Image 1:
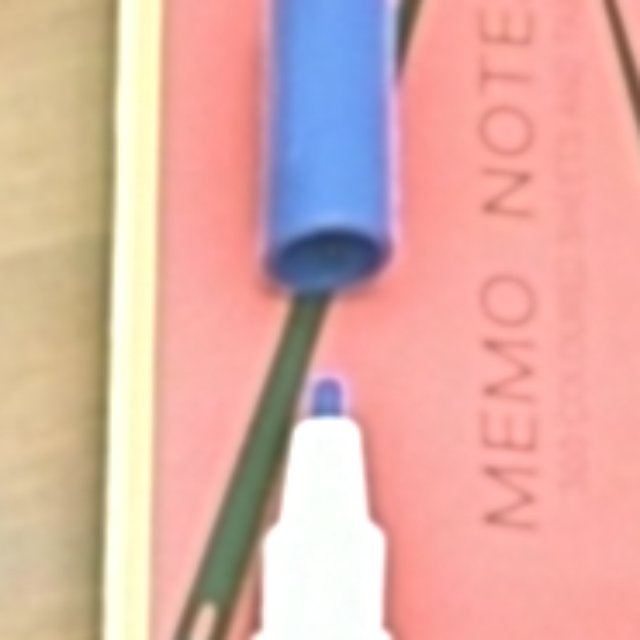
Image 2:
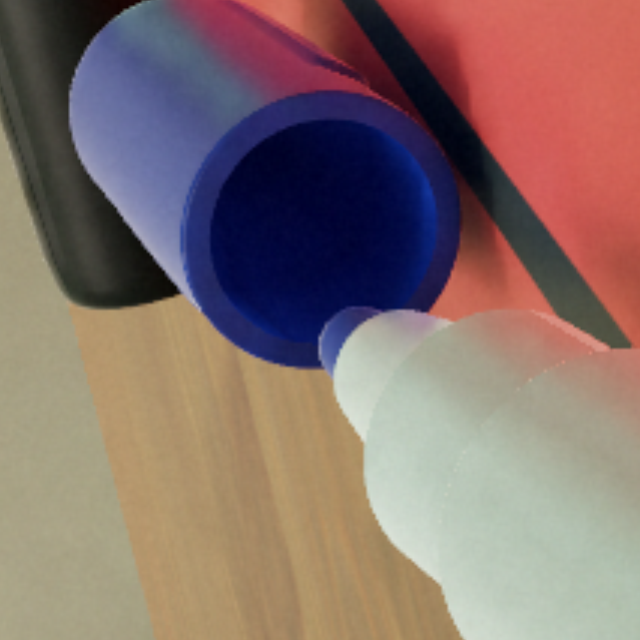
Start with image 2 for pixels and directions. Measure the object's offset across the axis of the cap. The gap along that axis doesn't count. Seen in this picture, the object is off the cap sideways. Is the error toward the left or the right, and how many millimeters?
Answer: Toward the left, 3 mm
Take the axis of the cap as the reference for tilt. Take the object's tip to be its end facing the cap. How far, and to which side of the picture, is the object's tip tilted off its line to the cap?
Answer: 5° to the left
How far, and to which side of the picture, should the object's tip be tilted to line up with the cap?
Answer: 5° to the right
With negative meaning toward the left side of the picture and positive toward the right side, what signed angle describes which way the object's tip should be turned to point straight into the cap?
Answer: +5°
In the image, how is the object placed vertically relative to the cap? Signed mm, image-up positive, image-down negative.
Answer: -1 mm
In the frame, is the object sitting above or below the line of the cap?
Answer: Below
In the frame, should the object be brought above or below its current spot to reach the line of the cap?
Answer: Above
